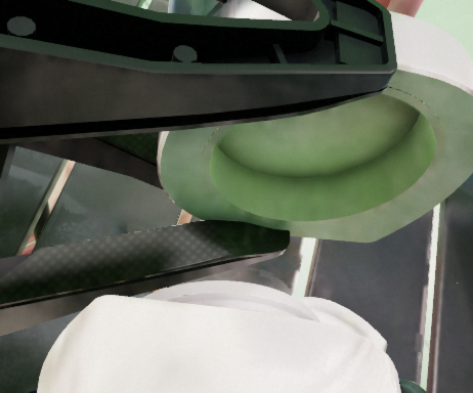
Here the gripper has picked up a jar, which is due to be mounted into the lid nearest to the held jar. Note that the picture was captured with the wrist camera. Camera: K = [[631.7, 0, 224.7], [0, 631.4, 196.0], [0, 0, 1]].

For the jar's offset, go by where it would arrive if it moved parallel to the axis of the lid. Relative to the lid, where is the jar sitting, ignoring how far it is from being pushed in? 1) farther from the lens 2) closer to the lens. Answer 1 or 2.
1
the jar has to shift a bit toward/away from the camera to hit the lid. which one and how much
toward, 12.9 mm
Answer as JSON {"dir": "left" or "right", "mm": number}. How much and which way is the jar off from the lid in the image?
{"dir": "left", "mm": 20.0}
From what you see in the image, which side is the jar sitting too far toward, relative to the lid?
The left
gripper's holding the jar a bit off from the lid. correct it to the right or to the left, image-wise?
to the right
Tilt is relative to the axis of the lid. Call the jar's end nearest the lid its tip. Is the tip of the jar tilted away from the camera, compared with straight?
Yes
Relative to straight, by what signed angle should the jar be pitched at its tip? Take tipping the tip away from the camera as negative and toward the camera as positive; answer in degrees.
+11.4°
